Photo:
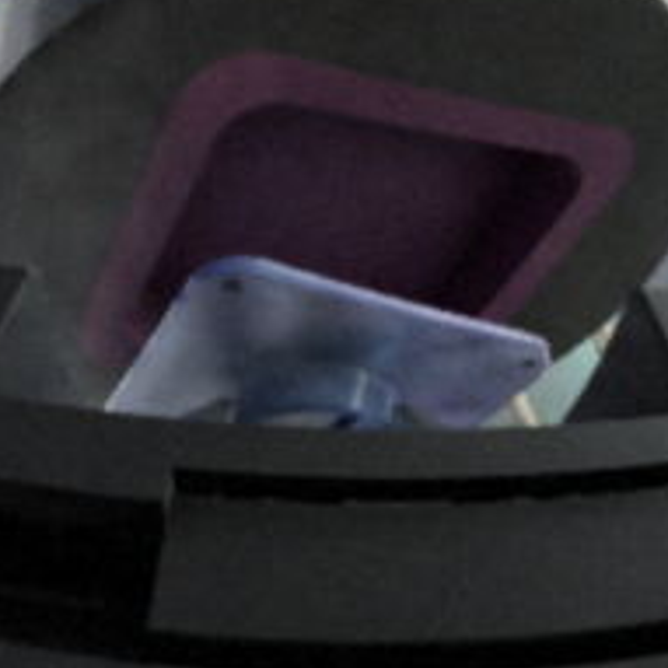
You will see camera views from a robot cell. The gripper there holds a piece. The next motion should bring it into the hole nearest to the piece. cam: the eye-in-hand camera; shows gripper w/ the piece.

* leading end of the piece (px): [316, 392]
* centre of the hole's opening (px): [350, 268]
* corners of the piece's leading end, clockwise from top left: [213, 239], [568, 338], [385, 489], [96, 419]
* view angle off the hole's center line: 53.1°
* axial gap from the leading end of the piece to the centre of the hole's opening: 13.8 mm
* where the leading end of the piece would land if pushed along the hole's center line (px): [304, 332]
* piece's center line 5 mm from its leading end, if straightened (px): [320, 415]
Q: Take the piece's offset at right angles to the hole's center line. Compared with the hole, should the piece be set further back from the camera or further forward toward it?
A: Further forward
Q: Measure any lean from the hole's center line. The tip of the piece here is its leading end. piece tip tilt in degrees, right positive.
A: 9.9
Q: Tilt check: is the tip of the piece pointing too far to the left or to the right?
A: right
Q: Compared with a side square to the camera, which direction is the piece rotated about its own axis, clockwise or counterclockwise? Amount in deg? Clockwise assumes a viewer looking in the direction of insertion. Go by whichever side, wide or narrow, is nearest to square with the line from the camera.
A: 25.2° clockwise
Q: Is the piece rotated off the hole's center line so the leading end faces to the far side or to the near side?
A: far side
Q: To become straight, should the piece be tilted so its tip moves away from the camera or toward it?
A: It should be tilted so its tip moves toward the camera.
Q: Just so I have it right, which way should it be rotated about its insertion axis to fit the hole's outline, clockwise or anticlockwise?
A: Anticlockwise
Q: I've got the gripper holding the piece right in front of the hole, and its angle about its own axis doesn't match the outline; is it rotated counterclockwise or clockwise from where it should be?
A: It's rotated 2.3° clockwise from where it should be.
